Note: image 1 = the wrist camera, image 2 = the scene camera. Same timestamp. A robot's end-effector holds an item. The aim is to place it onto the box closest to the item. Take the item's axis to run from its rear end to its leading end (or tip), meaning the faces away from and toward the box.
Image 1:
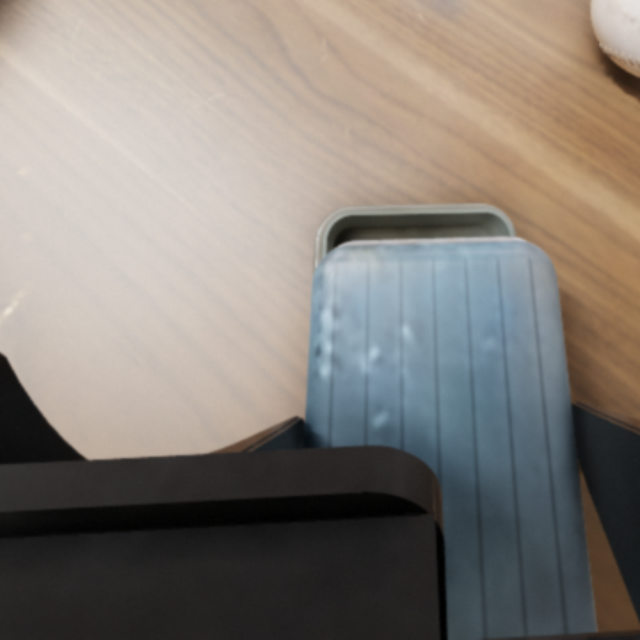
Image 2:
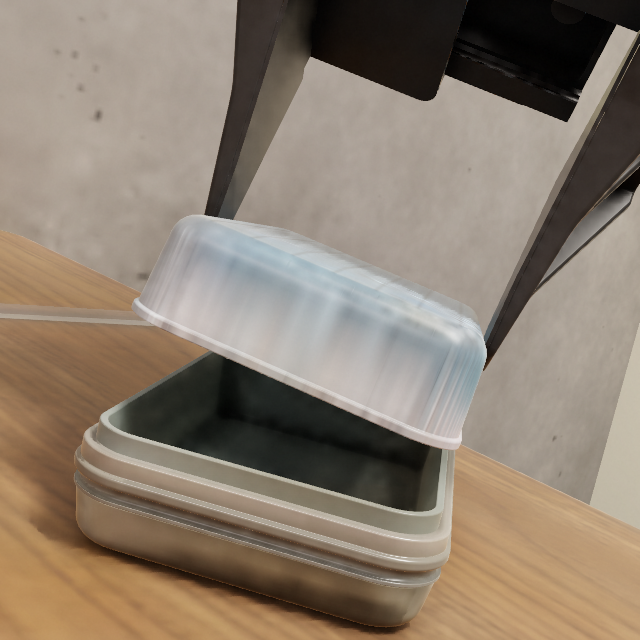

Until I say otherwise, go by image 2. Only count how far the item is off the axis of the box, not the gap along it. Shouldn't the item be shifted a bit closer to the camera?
Yes
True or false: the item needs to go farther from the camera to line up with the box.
False
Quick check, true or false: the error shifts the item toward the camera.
False
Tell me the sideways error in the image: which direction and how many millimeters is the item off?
Right, 1 mm
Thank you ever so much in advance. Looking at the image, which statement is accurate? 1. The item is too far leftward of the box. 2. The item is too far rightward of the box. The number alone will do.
2
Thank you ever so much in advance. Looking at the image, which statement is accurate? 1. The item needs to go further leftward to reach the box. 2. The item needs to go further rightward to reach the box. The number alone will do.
1
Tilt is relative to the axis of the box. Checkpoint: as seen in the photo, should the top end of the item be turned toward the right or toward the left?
left
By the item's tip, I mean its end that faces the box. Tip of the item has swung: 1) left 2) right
1
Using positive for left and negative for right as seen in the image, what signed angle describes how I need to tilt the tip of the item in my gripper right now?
-9°
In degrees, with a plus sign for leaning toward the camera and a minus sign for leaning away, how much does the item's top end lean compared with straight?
-2°
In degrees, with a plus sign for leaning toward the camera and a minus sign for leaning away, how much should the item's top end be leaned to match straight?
+2°
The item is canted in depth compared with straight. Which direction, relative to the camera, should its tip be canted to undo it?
Away from the camera
